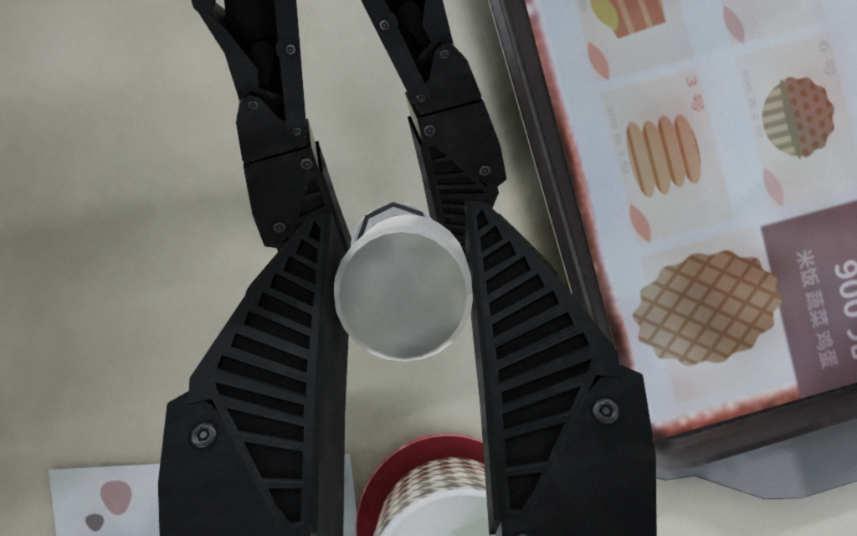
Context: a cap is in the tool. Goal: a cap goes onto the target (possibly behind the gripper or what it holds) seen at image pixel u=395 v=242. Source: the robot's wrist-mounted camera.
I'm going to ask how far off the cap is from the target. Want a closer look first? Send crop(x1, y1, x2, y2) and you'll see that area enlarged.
crop(290, 190, 520, 420)
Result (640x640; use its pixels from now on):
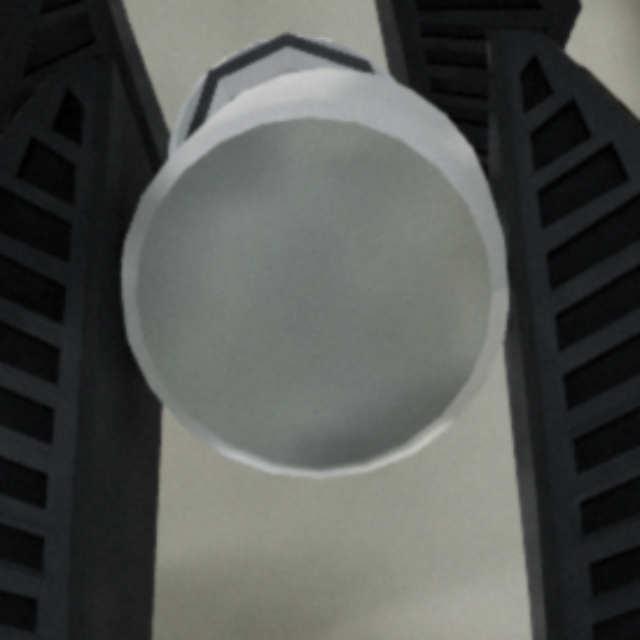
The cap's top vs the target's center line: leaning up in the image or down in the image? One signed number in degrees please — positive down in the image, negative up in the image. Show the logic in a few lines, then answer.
Bottom at x=330, y=233
20 mm back along its center line: x=317, y=279
If it were straight, that would be at x=332, y=232
The difference has a component of 47.2 px down in the image
At about 12.53 px/mm, that's 47.2 / 12.53 = 3.8 mm
Its top leans asin(3.8 / 20) = 11° that way, so its bottom points up in the image
Answer: 11
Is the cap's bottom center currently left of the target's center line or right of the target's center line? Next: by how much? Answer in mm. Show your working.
Bottom at x=330, y=233, target at x=294, y=145
Gap along the axis ≈ 34.2 mm
Pushed straight on, it lands at x=327, y=236
Its miss has a component of 33.3 px right
Scale that way ≈ 8.95 px/mm
Offset = 33.3 / 8.95 = 3.7 mm
Answer: Right, 3.7 mm
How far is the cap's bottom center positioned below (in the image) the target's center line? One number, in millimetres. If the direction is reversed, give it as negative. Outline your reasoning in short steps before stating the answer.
Bottom at x=330, y=233, target at x=294, y=145
Gap along the axis ≈ 34.2 mm
Pushed straight on, it lands at x=327, y=236
Its miss has a component of 90.5 px down in the image
Scale that way ≈ 8.94 px/mm
Offset = 90.5 / 8.94 = 10.1 mm
Answer: 10.1
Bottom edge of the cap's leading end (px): x=331, y=394
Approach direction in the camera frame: [-0.04, 0.02, 1.00]
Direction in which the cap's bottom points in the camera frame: [0.02, -0.17, 0.99]
